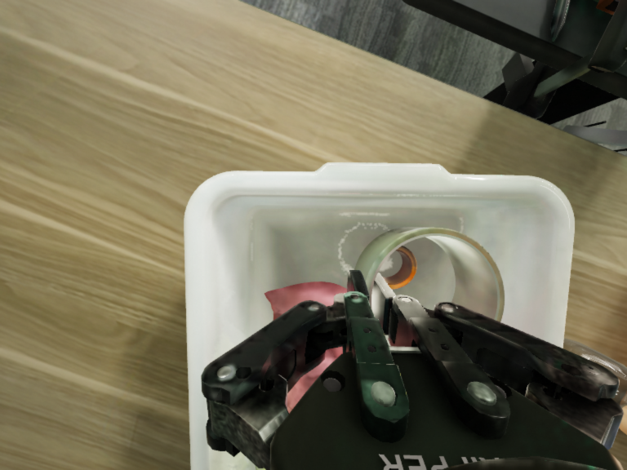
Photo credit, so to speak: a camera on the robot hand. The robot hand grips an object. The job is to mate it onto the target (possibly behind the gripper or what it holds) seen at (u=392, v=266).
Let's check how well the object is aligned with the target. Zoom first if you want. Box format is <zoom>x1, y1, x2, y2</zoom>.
<zoom>320, 220, 520, 420</zoom>
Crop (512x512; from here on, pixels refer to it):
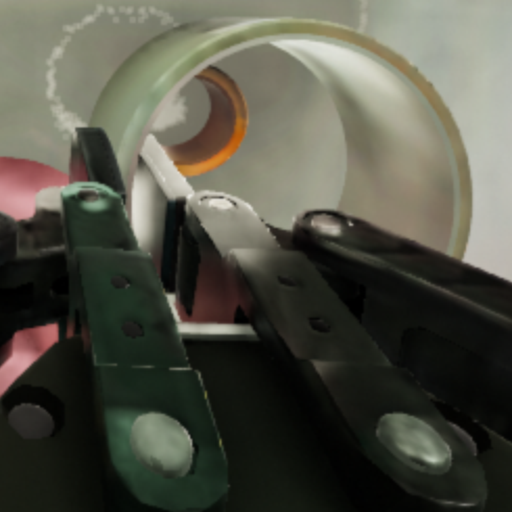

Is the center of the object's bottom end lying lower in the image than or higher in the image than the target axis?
Lower

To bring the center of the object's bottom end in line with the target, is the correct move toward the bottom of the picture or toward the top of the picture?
Up

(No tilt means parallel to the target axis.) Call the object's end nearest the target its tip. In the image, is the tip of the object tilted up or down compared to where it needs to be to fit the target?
down
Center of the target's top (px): x=185, y=118
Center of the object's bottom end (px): x=222, y=161
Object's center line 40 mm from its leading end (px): x=281, y=198
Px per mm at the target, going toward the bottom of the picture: 2.6
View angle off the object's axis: 23°
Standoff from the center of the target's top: 48.6 mm
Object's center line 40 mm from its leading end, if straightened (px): x=282, y=208
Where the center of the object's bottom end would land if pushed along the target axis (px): x=176, y=124
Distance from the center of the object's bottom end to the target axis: 4.2 mm
